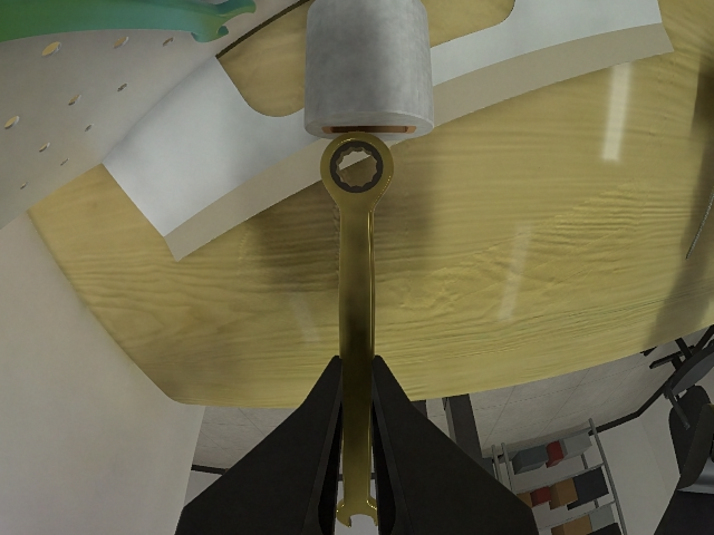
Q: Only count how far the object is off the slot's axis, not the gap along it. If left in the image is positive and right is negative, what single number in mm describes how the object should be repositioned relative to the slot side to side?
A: -3.5 mm
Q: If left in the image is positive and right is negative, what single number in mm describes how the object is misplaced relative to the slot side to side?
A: +3.5 mm
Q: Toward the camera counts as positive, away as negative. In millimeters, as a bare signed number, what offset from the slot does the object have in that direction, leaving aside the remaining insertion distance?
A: -2.3
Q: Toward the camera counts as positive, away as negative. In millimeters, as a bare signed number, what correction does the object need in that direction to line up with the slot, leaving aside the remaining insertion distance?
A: 2.3
